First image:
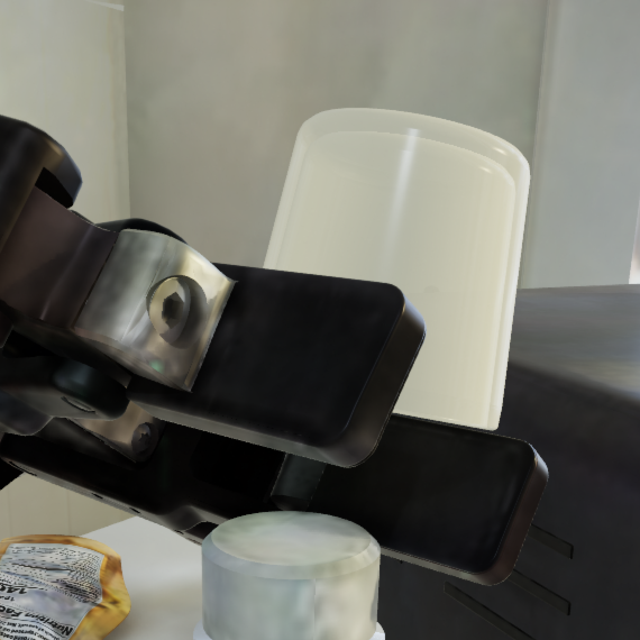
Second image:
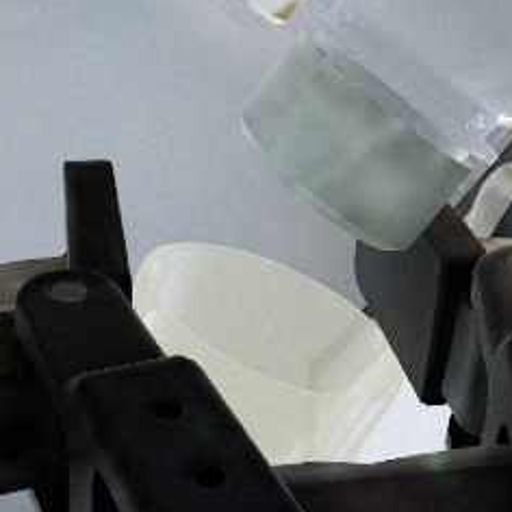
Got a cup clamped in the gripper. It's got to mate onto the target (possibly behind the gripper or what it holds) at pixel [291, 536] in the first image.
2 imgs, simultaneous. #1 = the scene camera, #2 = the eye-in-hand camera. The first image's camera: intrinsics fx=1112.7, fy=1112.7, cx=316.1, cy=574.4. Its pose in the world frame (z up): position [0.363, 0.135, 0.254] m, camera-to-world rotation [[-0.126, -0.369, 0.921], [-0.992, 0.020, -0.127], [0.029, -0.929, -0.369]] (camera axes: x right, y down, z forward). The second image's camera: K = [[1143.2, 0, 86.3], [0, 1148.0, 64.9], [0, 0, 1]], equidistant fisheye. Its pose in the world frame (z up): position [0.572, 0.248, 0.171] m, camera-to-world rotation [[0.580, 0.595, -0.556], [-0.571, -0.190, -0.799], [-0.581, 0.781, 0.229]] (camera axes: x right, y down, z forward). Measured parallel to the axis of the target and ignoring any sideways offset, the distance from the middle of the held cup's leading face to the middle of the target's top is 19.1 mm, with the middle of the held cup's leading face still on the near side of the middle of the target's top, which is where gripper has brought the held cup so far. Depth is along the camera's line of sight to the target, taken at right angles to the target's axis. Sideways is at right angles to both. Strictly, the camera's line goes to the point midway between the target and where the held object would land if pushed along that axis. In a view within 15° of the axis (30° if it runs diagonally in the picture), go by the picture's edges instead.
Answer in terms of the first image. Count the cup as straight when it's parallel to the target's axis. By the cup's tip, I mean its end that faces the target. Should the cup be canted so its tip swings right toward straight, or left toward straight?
Right
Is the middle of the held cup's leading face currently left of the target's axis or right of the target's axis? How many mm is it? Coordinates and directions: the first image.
right, 10 mm
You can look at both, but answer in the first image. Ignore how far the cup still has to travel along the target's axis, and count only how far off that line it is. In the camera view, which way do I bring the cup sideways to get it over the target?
To the left
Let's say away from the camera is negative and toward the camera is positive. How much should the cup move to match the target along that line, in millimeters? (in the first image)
+4 mm
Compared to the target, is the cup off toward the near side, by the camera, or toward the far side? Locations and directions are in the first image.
Toward the far side, 4 mm.
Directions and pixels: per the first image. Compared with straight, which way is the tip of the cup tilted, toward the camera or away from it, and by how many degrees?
Toward the camera, 12°
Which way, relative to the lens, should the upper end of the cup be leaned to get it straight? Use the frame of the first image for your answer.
Toward the lens
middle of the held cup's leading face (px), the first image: (365, 407)
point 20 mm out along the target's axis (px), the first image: (294, 405)
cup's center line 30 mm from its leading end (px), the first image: (404, 199)
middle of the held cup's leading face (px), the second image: (276, 315)
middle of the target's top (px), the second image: (318, 186)
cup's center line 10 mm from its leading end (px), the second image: (246, 375)
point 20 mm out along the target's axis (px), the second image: (220, 304)
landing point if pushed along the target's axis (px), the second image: (366, 208)
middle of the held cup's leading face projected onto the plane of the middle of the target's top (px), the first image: (360, 528)
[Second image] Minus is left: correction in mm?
-7 mm
